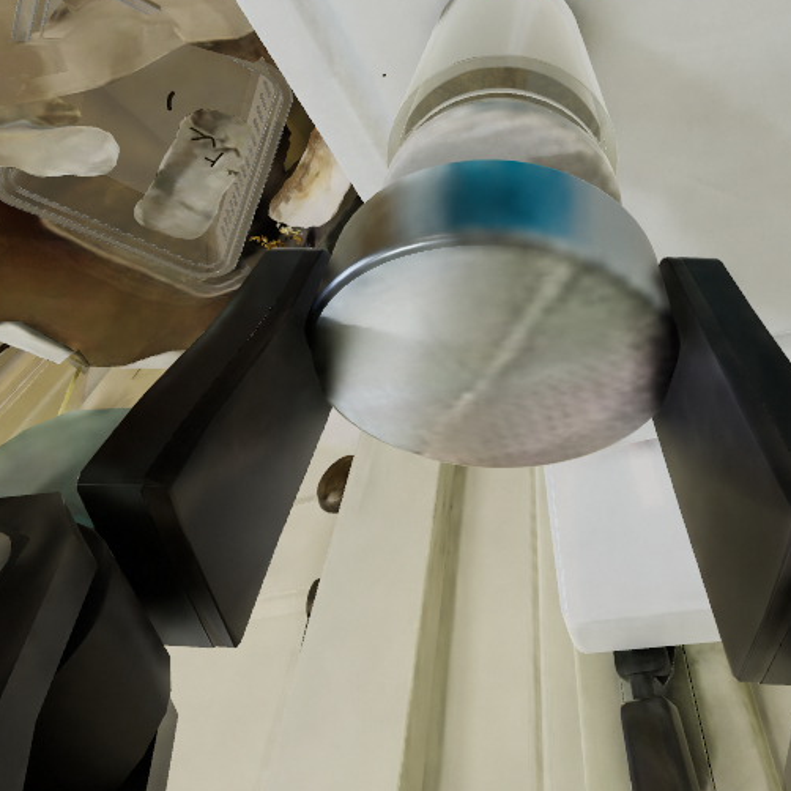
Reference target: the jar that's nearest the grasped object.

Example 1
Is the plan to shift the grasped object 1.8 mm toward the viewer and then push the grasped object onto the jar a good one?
Not yet. Swing the grasped object's tail end 4° toward the viewer, pivoting on its leading end. Then make that move, and slide it straight on.
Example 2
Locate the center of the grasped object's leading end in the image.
(493,293)
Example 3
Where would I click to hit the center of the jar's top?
(498,230)
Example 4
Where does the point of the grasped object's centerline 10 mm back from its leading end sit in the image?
(490,351)
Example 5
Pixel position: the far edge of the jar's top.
(494,319)
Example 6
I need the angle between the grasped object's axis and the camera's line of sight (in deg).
46
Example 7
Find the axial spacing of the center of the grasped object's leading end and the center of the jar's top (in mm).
12.7
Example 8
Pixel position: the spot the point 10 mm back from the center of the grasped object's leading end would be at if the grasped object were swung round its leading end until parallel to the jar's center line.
(490,348)
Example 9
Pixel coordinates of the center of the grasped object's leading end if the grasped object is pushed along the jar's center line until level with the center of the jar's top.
(496,239)
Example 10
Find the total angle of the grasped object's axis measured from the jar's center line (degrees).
4
